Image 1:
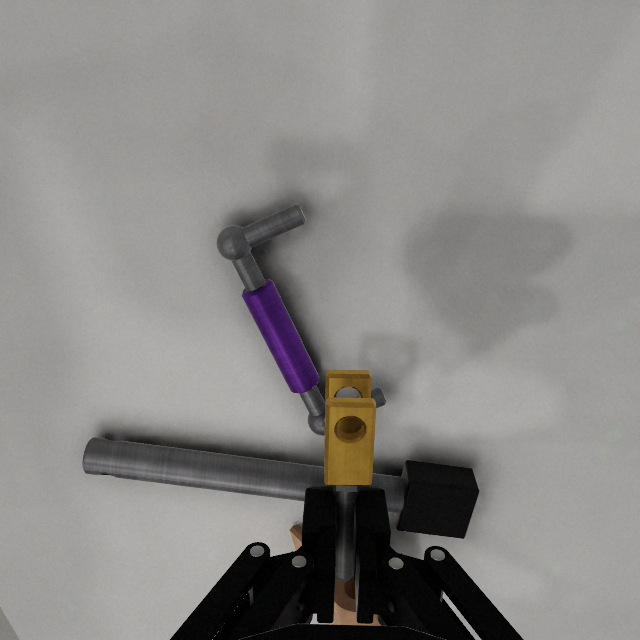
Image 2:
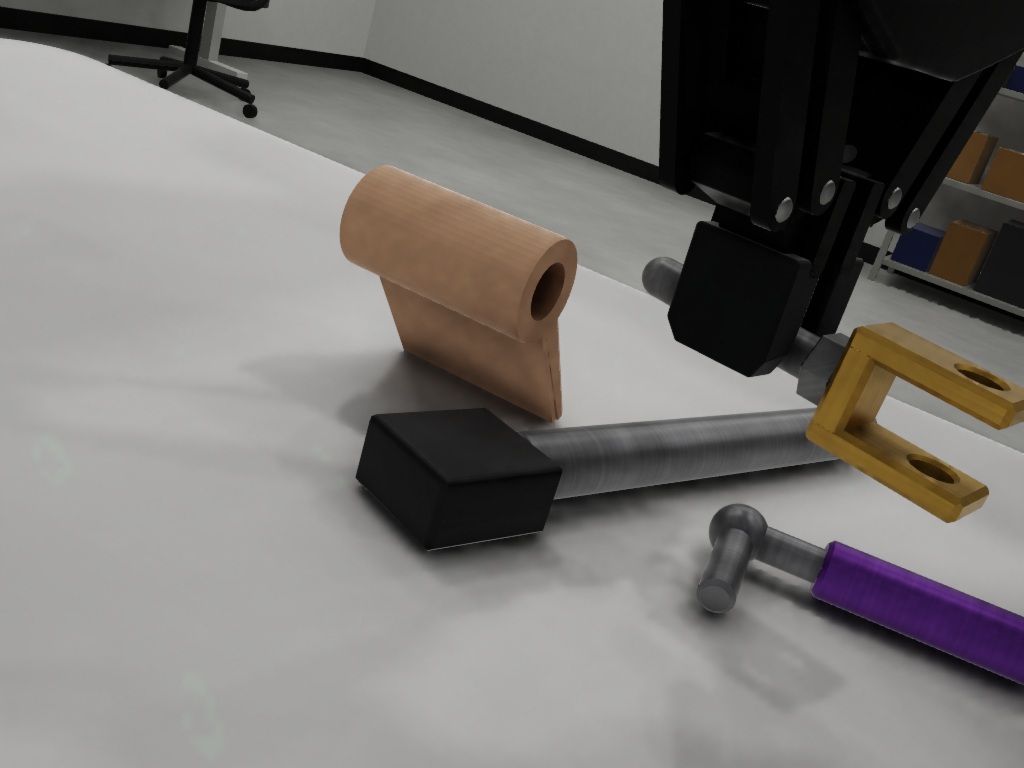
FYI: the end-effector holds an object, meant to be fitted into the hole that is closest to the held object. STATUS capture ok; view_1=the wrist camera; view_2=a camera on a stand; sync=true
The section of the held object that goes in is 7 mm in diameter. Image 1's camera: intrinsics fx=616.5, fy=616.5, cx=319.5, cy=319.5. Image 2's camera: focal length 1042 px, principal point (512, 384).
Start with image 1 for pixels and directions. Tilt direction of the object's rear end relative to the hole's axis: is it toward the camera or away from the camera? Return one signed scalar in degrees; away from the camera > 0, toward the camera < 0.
0
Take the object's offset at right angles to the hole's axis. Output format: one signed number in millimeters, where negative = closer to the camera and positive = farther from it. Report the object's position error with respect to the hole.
-9.0
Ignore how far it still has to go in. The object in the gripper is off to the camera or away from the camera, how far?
To the camera, 9.0 mm.
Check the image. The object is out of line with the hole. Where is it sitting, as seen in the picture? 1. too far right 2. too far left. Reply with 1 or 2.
2
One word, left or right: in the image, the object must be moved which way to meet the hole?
right
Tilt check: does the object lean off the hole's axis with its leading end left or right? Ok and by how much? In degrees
Left, 13°
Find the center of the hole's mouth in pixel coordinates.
(361, 585)
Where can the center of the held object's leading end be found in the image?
(342, 577)
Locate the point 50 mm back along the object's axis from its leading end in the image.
(348, 428)
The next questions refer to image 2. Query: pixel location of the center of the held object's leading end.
(647, 269)
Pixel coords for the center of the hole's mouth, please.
(548, 291)
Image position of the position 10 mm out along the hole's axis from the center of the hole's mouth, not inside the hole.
(597, 313)
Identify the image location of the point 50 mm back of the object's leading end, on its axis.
(913, 415)
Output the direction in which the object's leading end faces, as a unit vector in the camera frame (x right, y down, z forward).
[-0.68, -0.48, 0.56]
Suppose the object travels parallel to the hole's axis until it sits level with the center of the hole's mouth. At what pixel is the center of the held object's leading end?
(572, 238)
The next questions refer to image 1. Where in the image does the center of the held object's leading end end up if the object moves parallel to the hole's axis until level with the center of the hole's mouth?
(352, 613)
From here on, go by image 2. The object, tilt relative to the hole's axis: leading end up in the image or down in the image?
Up
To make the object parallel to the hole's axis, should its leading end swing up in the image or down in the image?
Down
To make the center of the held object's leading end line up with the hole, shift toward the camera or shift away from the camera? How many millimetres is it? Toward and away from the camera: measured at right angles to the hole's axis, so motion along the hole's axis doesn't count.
Toward, 0.5 mm
